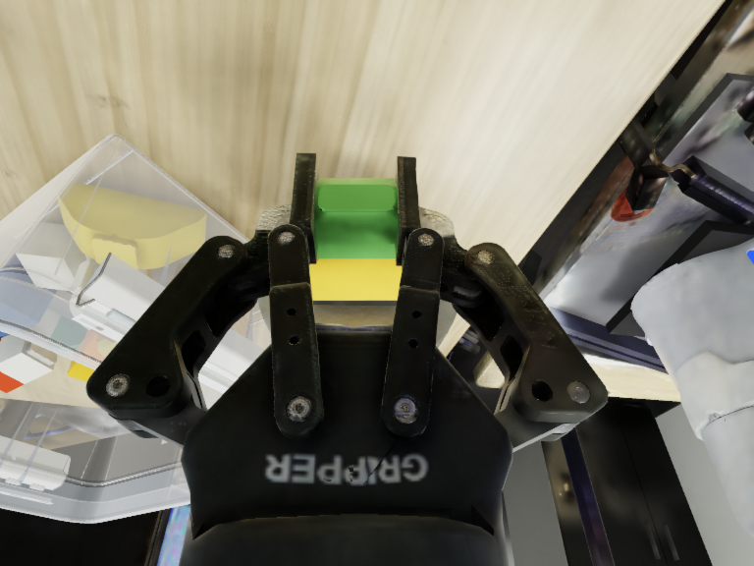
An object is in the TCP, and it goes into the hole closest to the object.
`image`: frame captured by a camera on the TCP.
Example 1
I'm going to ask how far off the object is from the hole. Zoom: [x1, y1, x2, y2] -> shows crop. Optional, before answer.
[180, 130, 440, 390]
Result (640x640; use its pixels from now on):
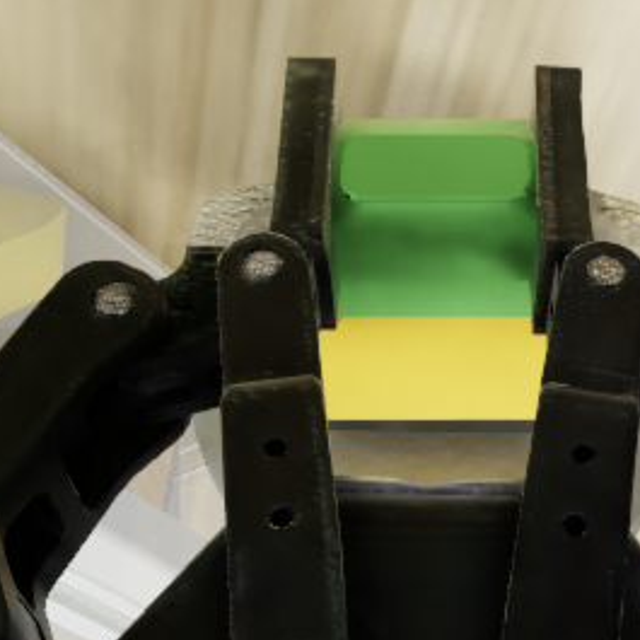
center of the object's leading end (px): [442, 348]
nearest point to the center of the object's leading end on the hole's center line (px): [442, 335]
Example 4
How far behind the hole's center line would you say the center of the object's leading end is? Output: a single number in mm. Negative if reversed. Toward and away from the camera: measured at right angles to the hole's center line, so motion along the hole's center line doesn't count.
-2.9
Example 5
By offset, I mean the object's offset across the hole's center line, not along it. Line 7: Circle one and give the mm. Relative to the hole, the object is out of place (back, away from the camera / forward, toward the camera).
Forward, toward the camera, 2.9 mm
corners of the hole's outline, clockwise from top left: [301, 292], [586, 298], [590, 434], [291, 429]
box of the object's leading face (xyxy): [284, 279, 599, 420]
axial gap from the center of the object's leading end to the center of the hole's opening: 14.8 mm
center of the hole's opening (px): [443, 362]
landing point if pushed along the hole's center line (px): [442, 374]
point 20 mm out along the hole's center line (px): [442, 325]
